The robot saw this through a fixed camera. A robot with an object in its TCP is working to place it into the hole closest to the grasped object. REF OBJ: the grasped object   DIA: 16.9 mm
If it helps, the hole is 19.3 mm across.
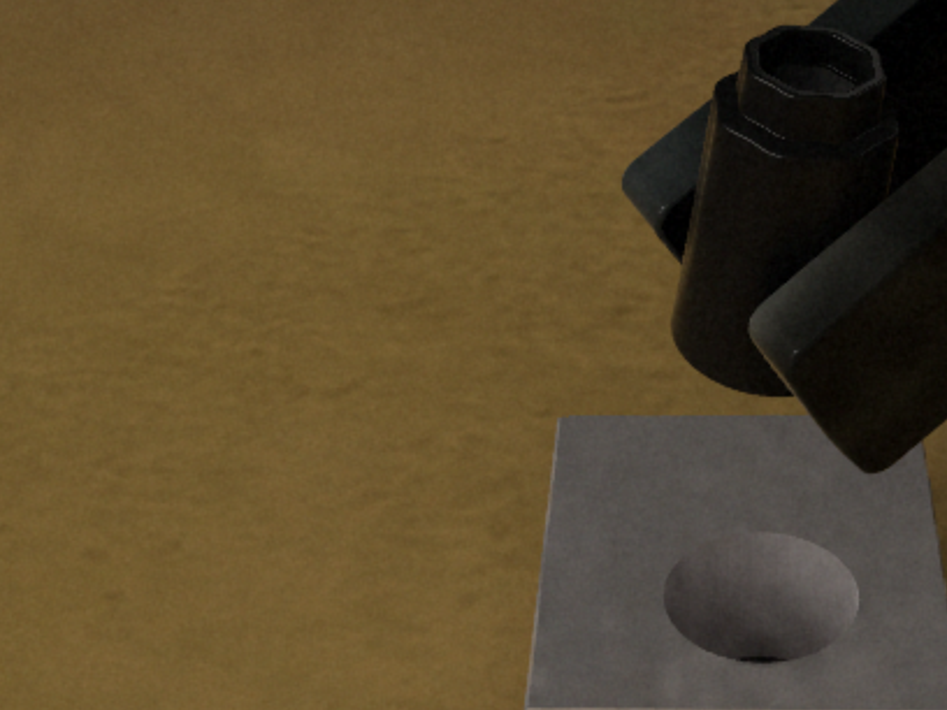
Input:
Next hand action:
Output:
Tilt the object's top 8° left and 6° away from the camera, pivoting on its bottom. Then push it straight in.
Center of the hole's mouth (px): x=760, y=594
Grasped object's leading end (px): x=763, y=335
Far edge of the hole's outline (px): x=760, y=532
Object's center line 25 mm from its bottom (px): x=807, y=103
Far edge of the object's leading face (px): x=764, y=278
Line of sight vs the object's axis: 51°
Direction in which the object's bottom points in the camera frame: [-0.07, 0.77, 0.64]
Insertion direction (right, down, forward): [0.06, 0.84, 0.54]
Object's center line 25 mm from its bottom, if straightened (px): x=763, y=85
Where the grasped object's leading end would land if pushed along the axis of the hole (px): x=763, y=596
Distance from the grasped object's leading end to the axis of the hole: 0.4 mm
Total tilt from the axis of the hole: 10°
